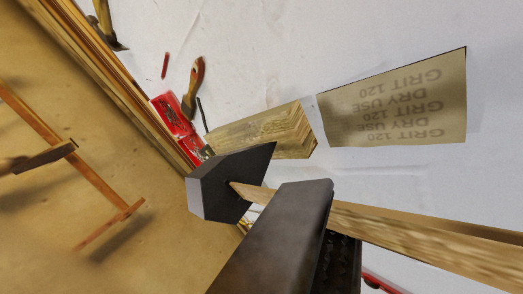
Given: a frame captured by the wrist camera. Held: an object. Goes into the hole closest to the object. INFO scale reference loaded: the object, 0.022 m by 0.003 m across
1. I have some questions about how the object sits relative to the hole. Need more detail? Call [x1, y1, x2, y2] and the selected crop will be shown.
[200, 120, 300, 220]
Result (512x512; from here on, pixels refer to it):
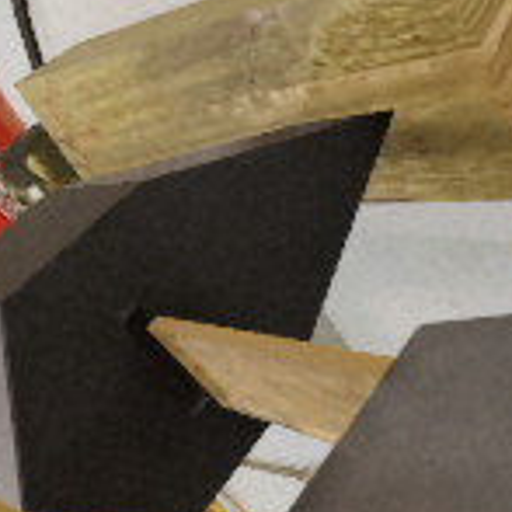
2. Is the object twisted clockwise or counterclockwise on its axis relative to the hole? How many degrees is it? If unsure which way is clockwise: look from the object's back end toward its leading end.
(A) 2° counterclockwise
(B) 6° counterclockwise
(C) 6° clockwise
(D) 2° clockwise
B
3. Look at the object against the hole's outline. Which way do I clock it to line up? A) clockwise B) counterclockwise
A
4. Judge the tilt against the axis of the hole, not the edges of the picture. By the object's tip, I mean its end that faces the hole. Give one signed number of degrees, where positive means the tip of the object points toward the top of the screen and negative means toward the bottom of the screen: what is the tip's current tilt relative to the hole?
2
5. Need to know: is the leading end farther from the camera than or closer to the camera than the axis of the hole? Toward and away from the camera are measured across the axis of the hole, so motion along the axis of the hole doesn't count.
Farther
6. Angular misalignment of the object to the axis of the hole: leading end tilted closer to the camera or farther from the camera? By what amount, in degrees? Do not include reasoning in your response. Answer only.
Farther, 10°
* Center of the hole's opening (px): (164, 360)
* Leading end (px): (190, 361)
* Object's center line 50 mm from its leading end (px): (346, 404)
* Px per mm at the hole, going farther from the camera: 4.3
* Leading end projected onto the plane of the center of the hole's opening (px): (172, 358)
